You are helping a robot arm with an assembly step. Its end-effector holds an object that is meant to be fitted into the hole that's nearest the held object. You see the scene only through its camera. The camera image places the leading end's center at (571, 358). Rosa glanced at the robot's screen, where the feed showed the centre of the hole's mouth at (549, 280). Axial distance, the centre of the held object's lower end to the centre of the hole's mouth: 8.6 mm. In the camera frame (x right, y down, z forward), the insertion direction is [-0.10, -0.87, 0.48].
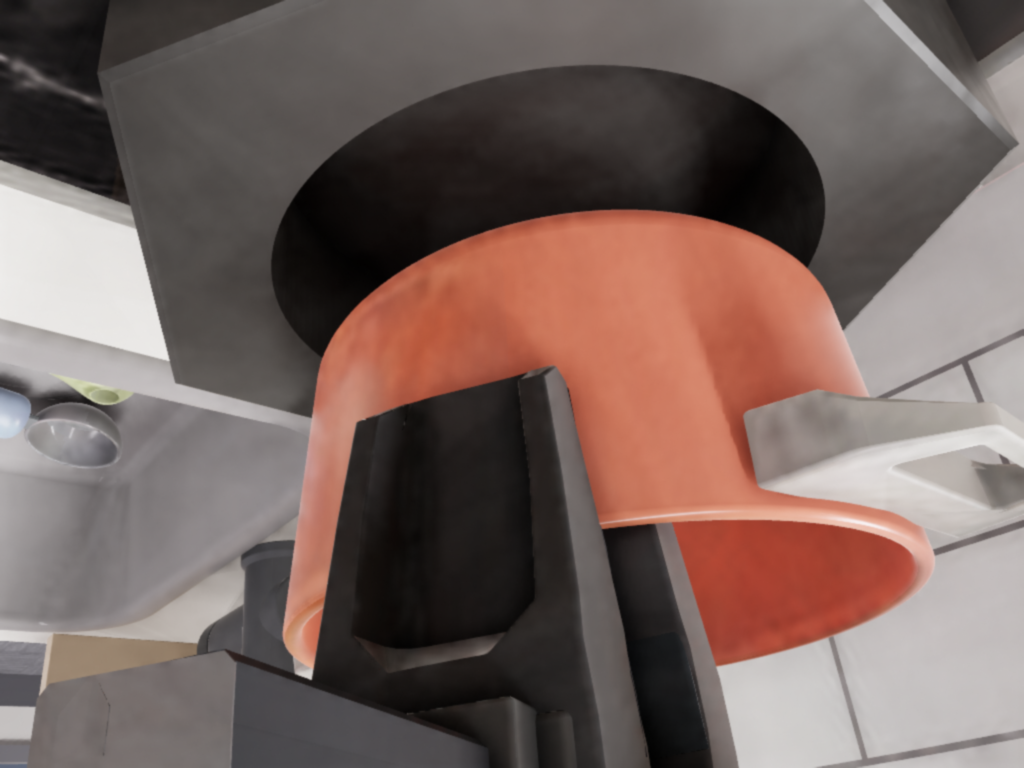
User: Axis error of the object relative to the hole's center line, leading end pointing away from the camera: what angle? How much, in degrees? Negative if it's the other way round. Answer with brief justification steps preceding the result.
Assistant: If it were straight, the object would be seen about 60° from end-on
It's seen about 60° from end-on
Its back end leans 60 - 60 = 0°
Final answer: 0
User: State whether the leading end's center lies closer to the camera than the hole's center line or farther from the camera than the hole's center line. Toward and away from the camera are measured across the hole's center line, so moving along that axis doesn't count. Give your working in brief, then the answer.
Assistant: Leading end at (571, 358), hole at (549, 280)
Gap along the axis ≈ 8.6 mm
Pushed straight in, it lands at (564, 314)
Its miss has a component of 35.5 px farther from the camera
Scale that way ≈ 3.52 px/mm
Offset = 35.5 / 3.52 = 10.1 mm
Final answer: Farther
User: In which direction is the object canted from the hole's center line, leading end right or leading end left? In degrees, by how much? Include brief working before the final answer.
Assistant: Leading end at (571, 358)
10 mm back along its center line: (579, 414)
If it were straight, that would be at (580, 414)
The difference has a component of 1.1 px left
At about 6.49 px/mm, that's 1.1 / 6.49 = 0.2 mm
Its back end leans asin(0.2 / 10) = 1° that way, so its leading end points right
Final answer: Right, 1°
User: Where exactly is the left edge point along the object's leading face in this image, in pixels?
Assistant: (340, 391)
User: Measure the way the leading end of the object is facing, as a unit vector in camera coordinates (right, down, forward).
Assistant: [-0.09, -0.87, 0.48]
